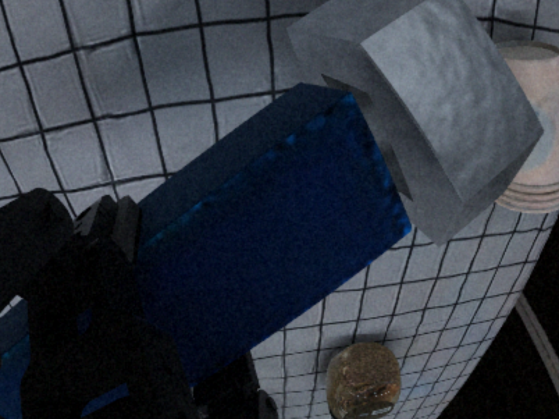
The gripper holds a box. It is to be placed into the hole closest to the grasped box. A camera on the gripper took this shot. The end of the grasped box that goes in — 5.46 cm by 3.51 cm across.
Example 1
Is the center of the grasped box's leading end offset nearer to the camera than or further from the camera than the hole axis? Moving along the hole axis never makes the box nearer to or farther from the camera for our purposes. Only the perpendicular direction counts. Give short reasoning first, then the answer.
Leading end at [360, 153], hole at [369, 138]
Gap along the axis ≈ 13.4 mm
Pushed straight in, it lands at [390, 131]
Its miss has a component of 20.1 px nearer to the camera
Scale that way ≈ 0.8 px/mm
Offset = 20.1 / 0.8 = 25.1 mm
=> nearer

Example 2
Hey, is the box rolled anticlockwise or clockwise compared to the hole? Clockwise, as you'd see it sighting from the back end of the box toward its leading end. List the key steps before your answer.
Across its leading end, its midline runs from [324, 84] to [388, 211]
Matched to the hole, that would run from [329, 86] to [383, 208]
So it's rolled about 7° anticlockwise
=> anticlockwise

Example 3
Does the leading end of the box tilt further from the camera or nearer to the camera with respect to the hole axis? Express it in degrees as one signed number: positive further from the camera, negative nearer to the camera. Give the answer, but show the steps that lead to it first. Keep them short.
If it were straight, the box would be seen about 76° from end-on
It's seen about 71° from end-on
Its back end leans 76 - 71 = 5° nearer to the camera, so its leading end points further from the camera
=> 5
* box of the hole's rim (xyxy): [320, 72, 414, 205]
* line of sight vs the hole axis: 73 degrees
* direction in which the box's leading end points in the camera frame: [0.80, -0.59, -0.11]
